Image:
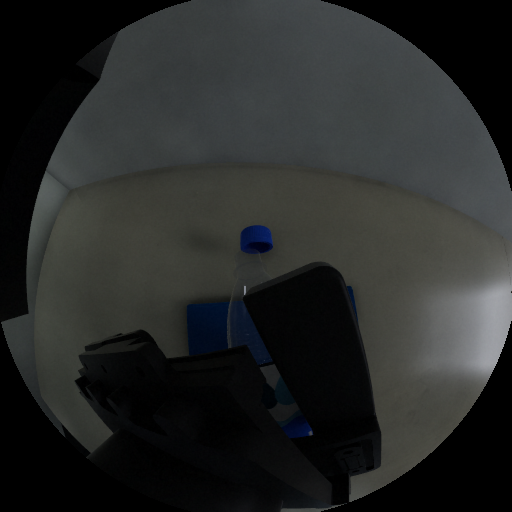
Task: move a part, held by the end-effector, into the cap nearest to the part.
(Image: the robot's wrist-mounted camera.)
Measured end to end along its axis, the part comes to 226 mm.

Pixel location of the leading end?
(246, 256)
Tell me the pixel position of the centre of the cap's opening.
(256, 247)
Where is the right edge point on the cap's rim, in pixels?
(270, 247)
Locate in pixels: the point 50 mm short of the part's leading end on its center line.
(258, 305)
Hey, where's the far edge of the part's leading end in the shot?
(247, 263)
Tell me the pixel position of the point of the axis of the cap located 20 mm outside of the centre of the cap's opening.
(258, 267)
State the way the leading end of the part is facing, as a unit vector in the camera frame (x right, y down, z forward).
[-0.22, -0.81, 0.55]
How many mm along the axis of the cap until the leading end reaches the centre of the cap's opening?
7 mm
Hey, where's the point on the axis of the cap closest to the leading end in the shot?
(257, 254)
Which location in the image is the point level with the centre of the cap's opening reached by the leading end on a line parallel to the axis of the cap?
(246, 249)
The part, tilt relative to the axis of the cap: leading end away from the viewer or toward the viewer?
away
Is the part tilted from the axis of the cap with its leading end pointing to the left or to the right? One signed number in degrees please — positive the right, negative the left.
-9.3
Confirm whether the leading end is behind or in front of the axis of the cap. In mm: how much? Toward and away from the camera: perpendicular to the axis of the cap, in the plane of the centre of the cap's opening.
Can't tell exactly from this view: probably between 3 mm in front and 8 mm behind. I'd look again from closer, or from another side.
